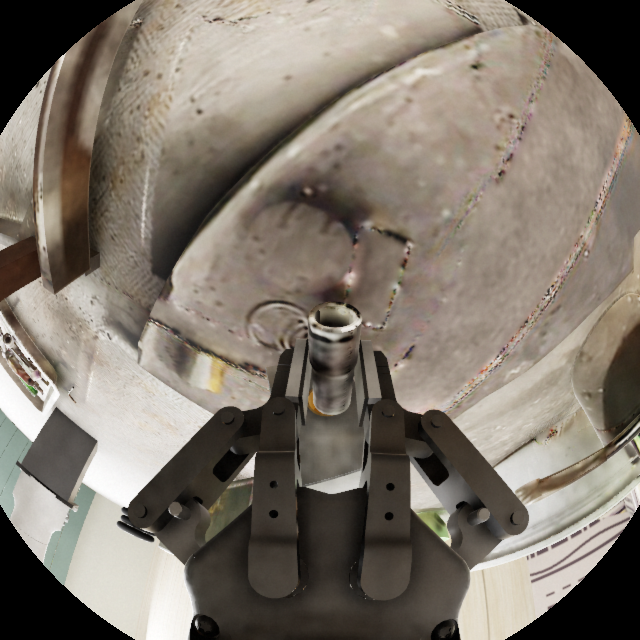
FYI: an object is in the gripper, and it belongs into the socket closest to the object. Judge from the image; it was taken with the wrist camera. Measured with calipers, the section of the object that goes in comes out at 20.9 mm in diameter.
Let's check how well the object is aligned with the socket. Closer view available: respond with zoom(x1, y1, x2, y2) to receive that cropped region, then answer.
zoom(230, 260, 430, 460)
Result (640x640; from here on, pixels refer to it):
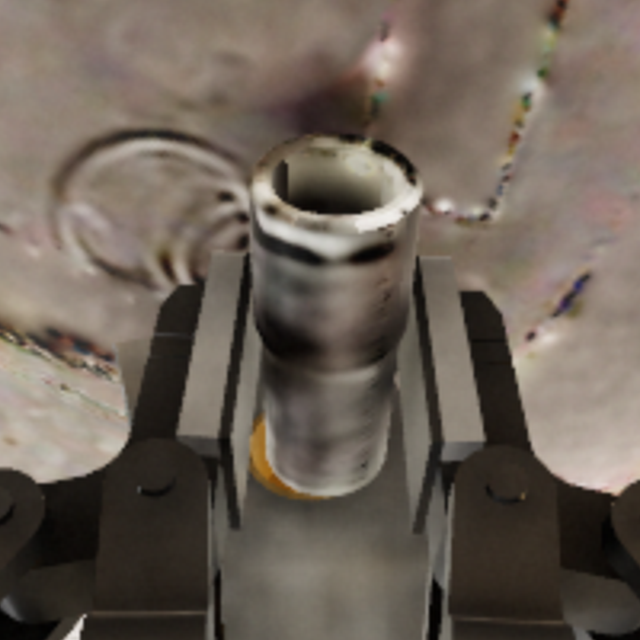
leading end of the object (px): (325, 451)
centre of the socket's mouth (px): (310, 445)
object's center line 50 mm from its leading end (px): (333, 225)
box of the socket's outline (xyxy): [251, 402, 370, 493]
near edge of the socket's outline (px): (309, 494)
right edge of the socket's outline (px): (370, 446)
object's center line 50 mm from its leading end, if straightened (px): (330, 221)
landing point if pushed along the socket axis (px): (325, 467)
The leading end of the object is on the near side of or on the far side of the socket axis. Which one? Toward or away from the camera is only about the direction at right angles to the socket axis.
near side
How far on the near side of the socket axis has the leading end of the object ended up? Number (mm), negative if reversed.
5.1
